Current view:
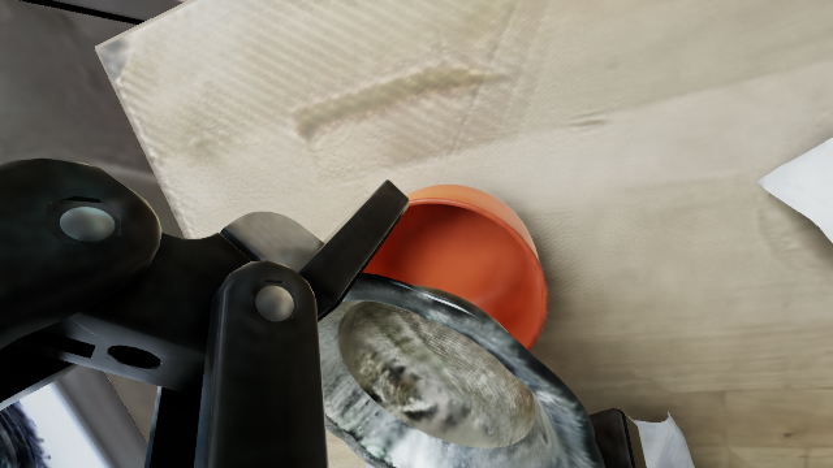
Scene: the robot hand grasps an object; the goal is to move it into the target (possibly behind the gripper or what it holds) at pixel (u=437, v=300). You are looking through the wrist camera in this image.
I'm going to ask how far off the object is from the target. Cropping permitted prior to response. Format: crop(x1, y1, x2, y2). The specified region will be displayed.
crop(280, 98, 650, 468)
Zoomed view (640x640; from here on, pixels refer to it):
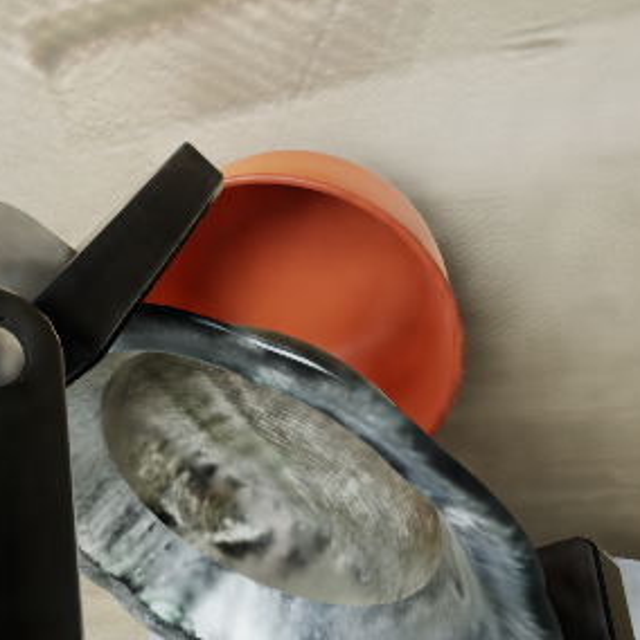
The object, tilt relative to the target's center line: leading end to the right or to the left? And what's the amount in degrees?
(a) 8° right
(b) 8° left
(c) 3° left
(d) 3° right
a
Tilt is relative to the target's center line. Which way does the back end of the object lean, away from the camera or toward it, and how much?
Away from the camera, 15 degrees.
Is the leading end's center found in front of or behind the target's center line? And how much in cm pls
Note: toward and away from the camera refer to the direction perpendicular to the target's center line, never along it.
Behind, 0.4 cm
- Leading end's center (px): (286, 414)
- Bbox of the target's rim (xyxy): [112, 184, 454, 487]
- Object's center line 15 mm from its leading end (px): (255, 479)
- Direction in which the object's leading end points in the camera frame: [0.41, -0.51, 0.75]
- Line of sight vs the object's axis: 52°
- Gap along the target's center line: 1.4 cm
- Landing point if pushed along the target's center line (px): (297, 375)
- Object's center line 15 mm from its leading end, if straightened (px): (272, 468)
